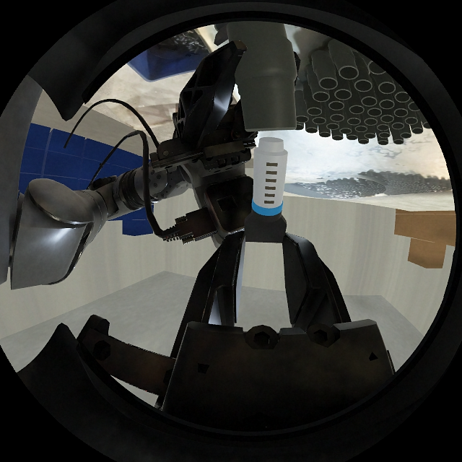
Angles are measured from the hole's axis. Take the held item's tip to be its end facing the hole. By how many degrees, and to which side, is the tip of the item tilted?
6.8° to the right

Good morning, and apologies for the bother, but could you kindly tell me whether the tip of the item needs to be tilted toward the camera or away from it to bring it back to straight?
Away
